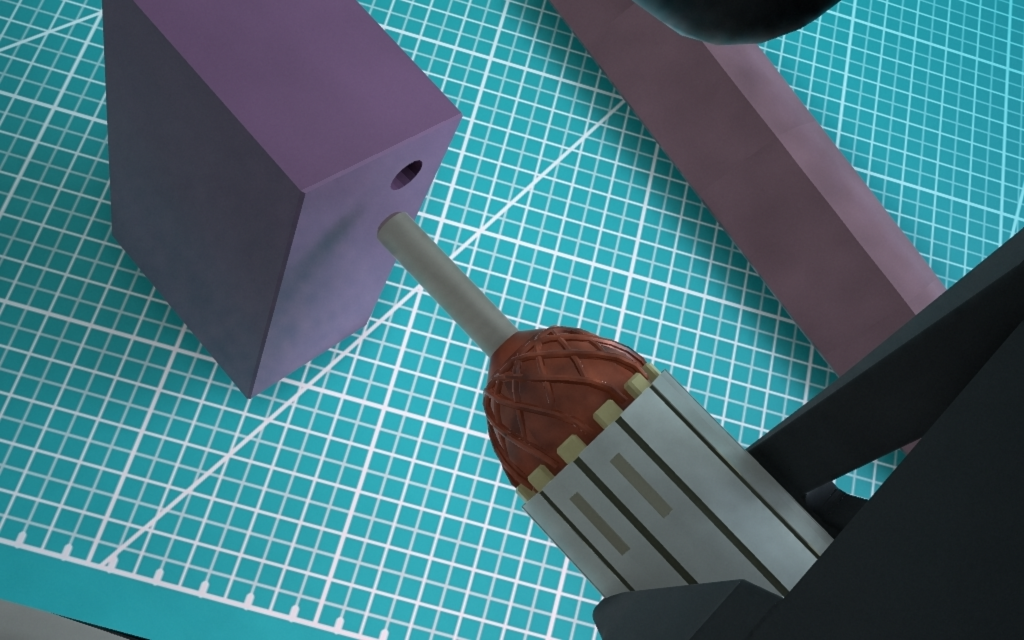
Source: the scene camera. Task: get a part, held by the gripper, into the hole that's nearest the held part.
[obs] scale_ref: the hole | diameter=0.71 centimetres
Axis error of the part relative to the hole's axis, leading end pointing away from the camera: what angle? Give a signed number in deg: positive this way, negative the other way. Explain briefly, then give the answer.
If it were straight, the part would be seen about 71° from end-on
It's seen about 71° from end-on
Its back end leans 71 - 71 = 0°
Answer: 0
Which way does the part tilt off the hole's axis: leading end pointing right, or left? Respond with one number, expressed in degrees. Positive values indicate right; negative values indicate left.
-2
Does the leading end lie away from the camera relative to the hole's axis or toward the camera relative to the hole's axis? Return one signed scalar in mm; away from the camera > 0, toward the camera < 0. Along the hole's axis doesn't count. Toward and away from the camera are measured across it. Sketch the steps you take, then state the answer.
Leading end at (388, 222), hole at (406, 175)
Gap along the axis ≈ 5.8 mm
Pushed straight in, it lands at (366, 198)
Its miss has a component of 10.0 px toward the camera
Scale that way ≈ 2.1 px/mm
Offset = 10.0 / 2.1 = 4.8 mm
Answer: -4.8
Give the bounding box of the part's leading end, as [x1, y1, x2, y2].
[373, 208, 403, 236]
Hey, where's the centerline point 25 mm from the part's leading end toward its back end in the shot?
(490, 329)
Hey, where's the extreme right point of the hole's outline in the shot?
(422, 161)
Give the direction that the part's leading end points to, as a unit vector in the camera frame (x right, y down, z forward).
[-0.68, -0.71, 0.15]
